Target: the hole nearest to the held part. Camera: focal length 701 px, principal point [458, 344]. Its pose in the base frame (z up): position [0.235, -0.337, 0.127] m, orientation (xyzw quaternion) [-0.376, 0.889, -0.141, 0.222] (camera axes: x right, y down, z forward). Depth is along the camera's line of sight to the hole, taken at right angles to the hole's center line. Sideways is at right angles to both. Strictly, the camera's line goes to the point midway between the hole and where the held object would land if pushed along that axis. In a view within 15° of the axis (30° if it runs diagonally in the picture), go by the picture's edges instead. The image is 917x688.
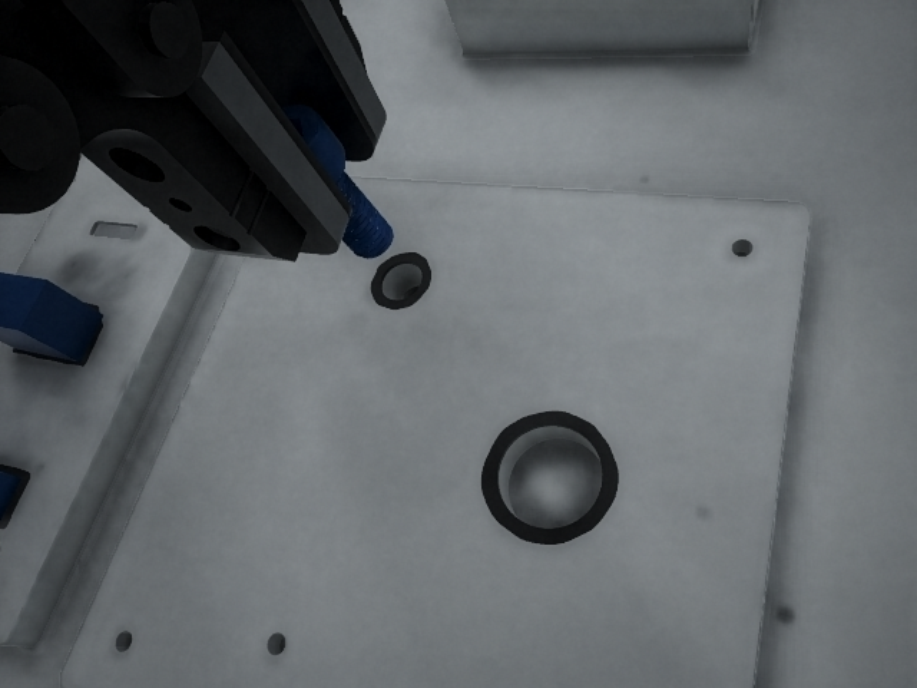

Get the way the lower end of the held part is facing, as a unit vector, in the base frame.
[-0.07, -0.05, -1.00]
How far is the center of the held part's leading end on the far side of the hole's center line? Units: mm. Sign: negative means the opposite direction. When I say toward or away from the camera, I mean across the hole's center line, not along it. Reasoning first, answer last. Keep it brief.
Lower end at [373, 240], hole at [401, 280]
Gap along the axis ≈ 13.9 mm
Pushed straight in, it lands at [400, 278]
Its miss has a component of 1.4 px farther from the camera
Scale that way ≈ 4.05 px/mm
Offset = 1.4 / 4.05 = 0.3 mm
Answer: 0.3
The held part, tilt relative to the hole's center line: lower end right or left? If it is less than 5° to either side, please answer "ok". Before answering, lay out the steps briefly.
Lower end at [373, 240]
10 mm back along its center line: [345, 208]
If it were straight, that would be at [349, 208]
The difference has a component of 3.7 px left
At about 5.93 px/mm, that's 3.7 / 5.93 = 0.6 mm
Its top leans asin(0.6 / 10) = 3° that way, so its lower end points right
Answer: ok
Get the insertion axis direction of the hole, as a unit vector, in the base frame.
[0.00, 0.00, -1.00]
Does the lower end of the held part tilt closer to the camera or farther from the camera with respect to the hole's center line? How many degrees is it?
4° closer
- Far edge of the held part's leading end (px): [363, 227]
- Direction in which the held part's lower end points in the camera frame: [0.37, 0.42, 0.83]
